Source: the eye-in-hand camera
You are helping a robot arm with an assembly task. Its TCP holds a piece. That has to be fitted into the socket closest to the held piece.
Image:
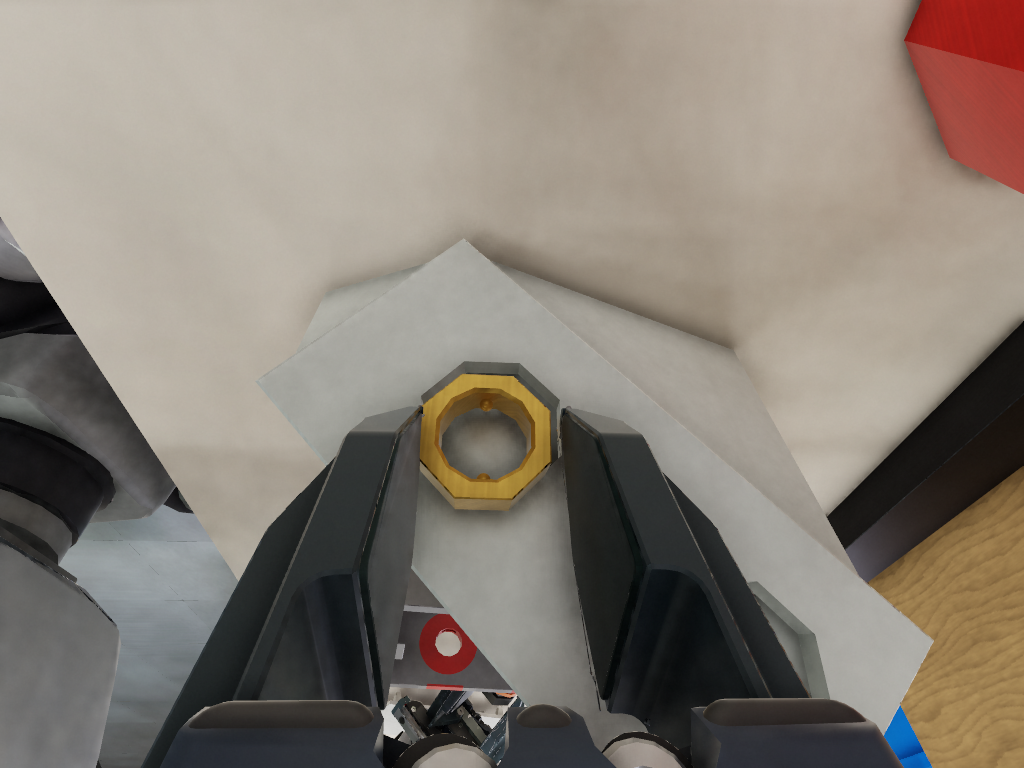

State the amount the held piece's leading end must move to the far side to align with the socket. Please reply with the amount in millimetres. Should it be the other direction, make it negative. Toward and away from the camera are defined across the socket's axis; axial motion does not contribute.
+6.4
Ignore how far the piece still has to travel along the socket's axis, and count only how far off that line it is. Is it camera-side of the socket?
Yes.
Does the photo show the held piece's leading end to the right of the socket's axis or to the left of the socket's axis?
left
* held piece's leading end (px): [484, 448]
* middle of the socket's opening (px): [489, 424]
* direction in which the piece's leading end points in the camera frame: [-0.08, 0.45, 0.89]
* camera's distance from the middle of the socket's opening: 11.3 cm
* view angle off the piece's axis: 19 degrees
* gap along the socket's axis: 1.7 mm
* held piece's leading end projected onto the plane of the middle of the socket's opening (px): [484, 451]
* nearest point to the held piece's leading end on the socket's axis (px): [489, 422]
